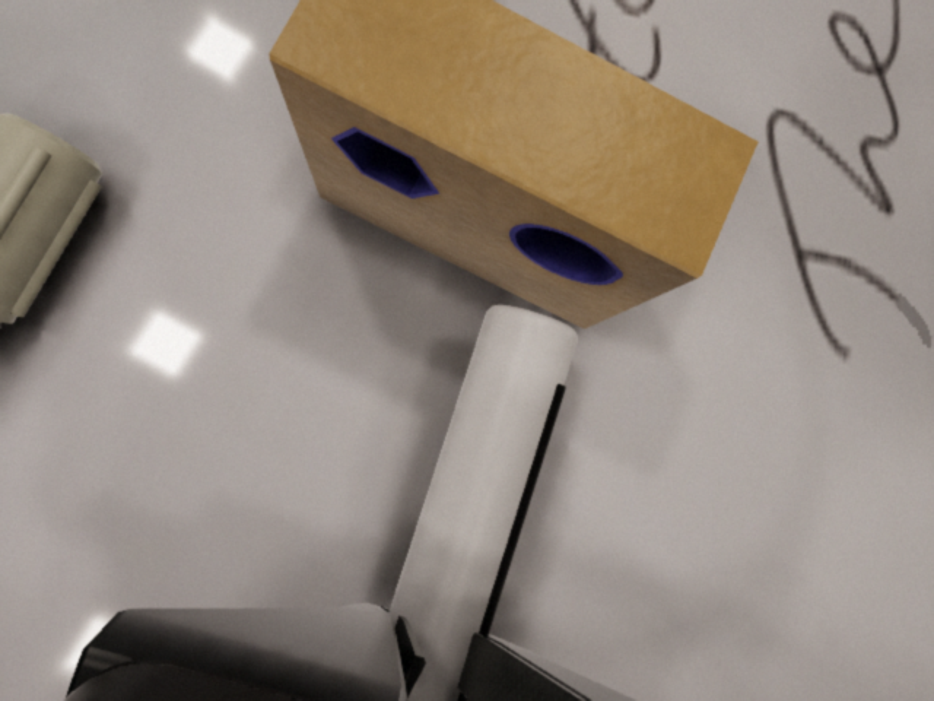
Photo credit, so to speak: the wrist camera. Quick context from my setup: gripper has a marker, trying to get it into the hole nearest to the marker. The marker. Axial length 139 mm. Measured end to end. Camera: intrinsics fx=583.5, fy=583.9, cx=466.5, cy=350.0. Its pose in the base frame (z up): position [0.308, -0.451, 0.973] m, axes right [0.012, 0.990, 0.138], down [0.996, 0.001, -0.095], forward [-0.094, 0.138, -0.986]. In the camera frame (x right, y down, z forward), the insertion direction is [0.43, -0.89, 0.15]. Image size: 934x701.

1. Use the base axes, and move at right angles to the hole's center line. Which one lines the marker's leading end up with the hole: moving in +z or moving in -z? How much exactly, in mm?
+z, 2 mm
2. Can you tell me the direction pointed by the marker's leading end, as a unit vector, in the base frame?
[-0.95, 0.31, 0.08]
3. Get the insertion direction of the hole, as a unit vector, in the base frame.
[-0.90, 0.44, 0.00]
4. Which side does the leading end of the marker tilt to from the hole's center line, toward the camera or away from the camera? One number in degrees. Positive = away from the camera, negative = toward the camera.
-5.8
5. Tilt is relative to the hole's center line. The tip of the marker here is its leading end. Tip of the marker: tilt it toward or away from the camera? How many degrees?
Away, 5.8°
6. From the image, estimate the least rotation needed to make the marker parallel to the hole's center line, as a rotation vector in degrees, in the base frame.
[-2, -4, -8]
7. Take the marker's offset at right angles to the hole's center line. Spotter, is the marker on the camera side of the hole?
No
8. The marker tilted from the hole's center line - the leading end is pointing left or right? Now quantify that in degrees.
Left, 7.1°
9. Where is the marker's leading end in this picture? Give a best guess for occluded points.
[534, 317]
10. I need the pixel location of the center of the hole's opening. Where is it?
[564, 256]
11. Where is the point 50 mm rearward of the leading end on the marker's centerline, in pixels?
[447, 589]
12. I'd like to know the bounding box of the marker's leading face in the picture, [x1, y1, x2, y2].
[489, 301, 579, 332]
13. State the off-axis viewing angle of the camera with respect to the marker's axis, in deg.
81.8°
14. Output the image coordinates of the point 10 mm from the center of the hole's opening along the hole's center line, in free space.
[541, 306]
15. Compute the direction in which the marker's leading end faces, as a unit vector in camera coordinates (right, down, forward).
[0.31, -0.95, 0.05]
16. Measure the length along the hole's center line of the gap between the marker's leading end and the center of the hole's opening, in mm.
12 mm
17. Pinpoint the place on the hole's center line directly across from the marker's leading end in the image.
[537, 315]
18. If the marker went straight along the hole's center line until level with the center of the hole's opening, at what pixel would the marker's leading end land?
[561, 259]
